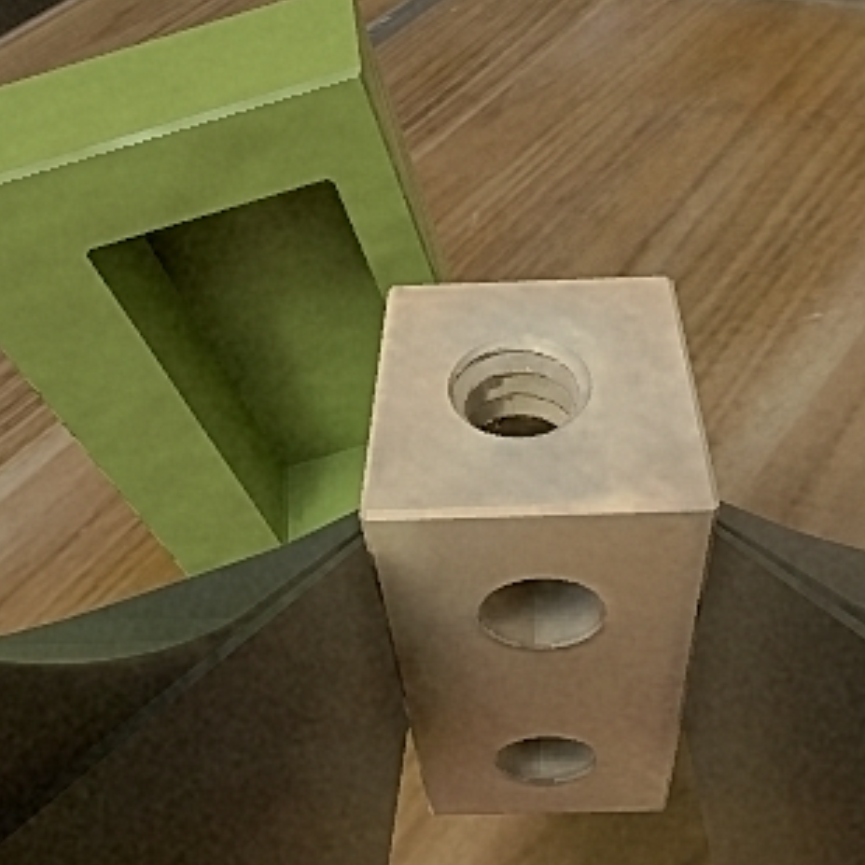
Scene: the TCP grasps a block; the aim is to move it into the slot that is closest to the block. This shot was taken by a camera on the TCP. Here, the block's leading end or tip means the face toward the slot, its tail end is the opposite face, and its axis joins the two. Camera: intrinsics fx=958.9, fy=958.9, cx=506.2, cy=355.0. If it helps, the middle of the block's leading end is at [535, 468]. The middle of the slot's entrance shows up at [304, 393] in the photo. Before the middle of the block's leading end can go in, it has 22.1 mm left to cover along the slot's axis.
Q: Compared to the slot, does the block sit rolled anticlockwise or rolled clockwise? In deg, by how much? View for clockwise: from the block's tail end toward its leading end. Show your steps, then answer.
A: Across its leading end, its midline runs from [418, 472] to [653, 465]
Matched to the slot, that would run from [422, 486] to [652, 450]
So it's rolled about 11° clockwise
Answer: Clockwise, 11 degrees

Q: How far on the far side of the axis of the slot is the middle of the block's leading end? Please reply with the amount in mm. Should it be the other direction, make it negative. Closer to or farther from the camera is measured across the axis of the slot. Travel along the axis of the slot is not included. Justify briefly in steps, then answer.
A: Leading end at [535, 468], slot at [304, 393]
Gap along the axis ≈ 22.1 mm
Pushed straight in, it lands at [506, 353]
Its miss has a component of 13.1 px nearer to the camera
Scale that way ≈ 5.23 px/mm
Offset = 13.1 / 5.23 = 2.5 mm
Answer: -2.5

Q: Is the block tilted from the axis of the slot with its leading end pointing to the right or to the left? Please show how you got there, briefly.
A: Leading end at [535, 468]
30 mm back along its center line: [544, 694]
If it were straight, that would be at [590, 687]
The difference has a component of 46.4 px to the left
At about 9.73 px/mm, that's 46.4 / 9.73 = 4.8 mm
Its tail end leans asin(4.8 / 30) = 9° that way, so its leading end points to the right
Answer: Right

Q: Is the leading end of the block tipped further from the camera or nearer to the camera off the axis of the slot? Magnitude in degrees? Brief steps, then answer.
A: If it were straight, the block would be seen about 49° from end-on
It's seen about 50° from end-on
Its tail end leans 50 - 49 = 1° further from the camera, so its leading end points nearer to the camera
Answer: Nearer, 1 degree

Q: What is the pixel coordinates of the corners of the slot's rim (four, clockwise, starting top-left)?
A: [83, 251], [332, 177], [466, 497], [284, 549]

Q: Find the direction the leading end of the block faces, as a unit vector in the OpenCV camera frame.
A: [-0.01, -0.68, 0.73]

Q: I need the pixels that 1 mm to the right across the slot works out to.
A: 7.2

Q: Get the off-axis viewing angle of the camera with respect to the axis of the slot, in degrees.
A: 43 degrees
